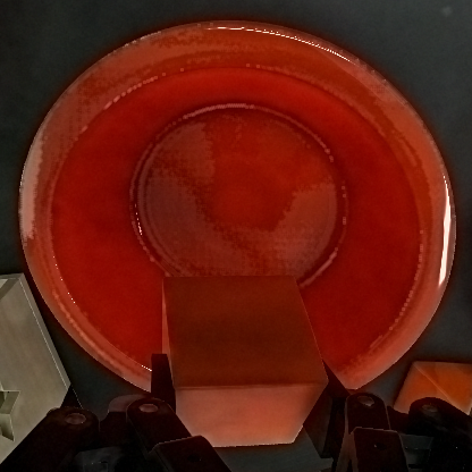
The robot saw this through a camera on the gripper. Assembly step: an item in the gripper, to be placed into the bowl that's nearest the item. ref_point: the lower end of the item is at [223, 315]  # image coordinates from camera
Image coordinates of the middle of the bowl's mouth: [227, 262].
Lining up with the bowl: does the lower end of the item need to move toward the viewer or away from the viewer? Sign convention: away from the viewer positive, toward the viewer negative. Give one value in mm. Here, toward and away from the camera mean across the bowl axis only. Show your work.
Leading end at [223, 315], bowl at [227, 262]
Gap along the axis ≈ 13.2 mm
Pushed straight in, it lands at [226, 295]
Its miss has a component of 32.6 px away from the viewer
Scale that way ≈ 2.13 px/mm
Offset = 32.6 / 2.13 = 15.3 mm
=> -15.3
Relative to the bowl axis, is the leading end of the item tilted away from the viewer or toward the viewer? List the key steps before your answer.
Leading end at [223, 315]
30 mm back along its center line: [230, 384]
If it were straight, that would be at [212, 368]
The difference has a component of 15.7 px away from the viewer
At about 2.1 px/mm, that's 15.7 / 2.1 = 7.5 mm
Its tail end leans asin(7.5 / 30) = 14° that way, so its leading end points toward the viewer
=> Toward
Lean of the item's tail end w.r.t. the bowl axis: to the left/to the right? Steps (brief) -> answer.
Leading end at [223, 315]
30 mm back along its center line: [230, 384]
If it were straight, that would be at [212, 368]
The difference has a component of 21.1 px to the right
At about 2.92 px/mm, that's 21.1 / 2.92 = 7.2 mm
Its tail end leans asin(7.2 / 30) = 14° that way, so its leading end points to the left
=> Right
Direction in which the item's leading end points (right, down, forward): [0.01, -0.78, 0.63]
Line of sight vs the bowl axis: 31°
